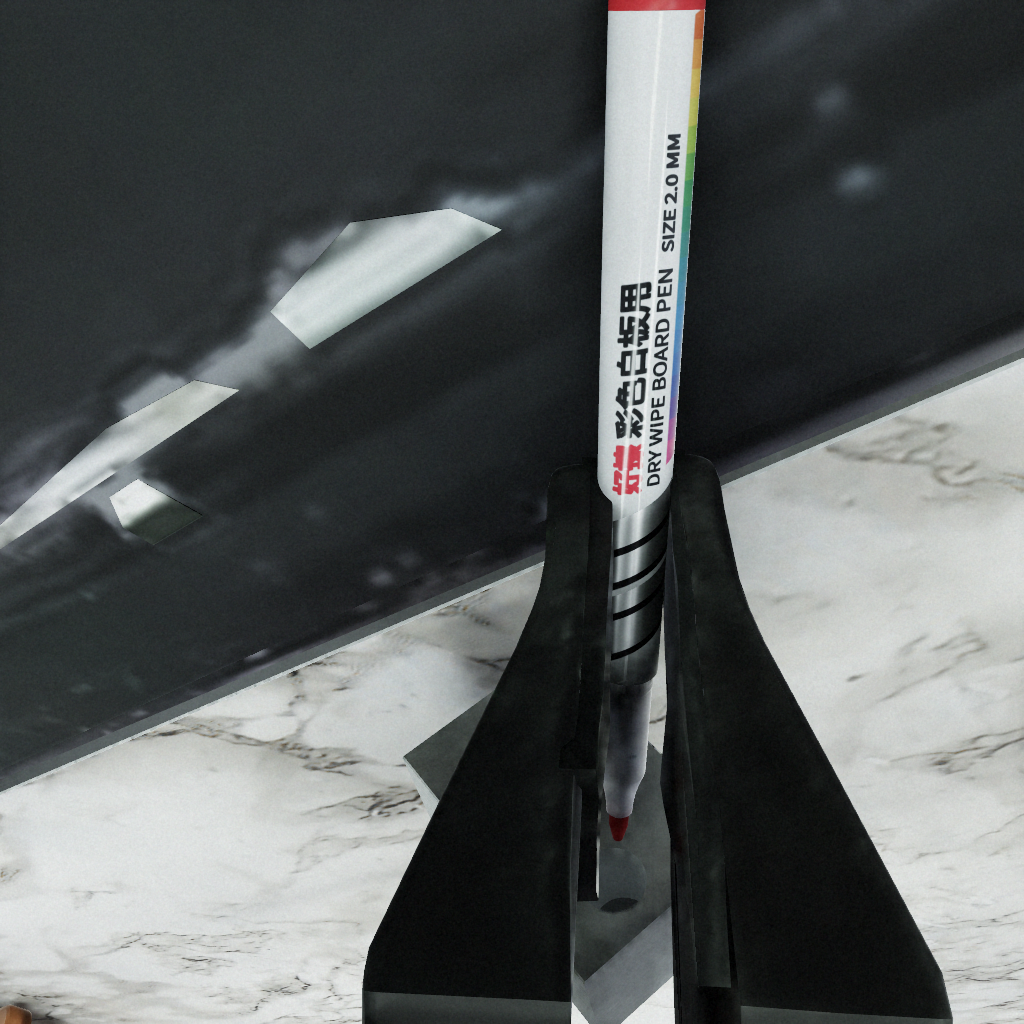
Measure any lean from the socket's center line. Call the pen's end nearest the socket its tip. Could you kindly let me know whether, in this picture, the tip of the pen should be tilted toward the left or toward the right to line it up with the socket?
The tip should be tilted toward the right.
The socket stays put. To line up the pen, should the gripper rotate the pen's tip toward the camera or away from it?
Rotate the tip 16.9° away from the camera.
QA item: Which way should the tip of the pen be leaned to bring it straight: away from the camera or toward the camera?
The tip should be leaned 16.9° away from the camera.
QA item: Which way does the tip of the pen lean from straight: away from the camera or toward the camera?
The tip leans 16.9° toward the camera.
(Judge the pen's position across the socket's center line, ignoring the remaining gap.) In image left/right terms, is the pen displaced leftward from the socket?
No
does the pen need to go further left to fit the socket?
yes
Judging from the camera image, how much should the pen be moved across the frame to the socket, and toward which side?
2.3 mm toward the left
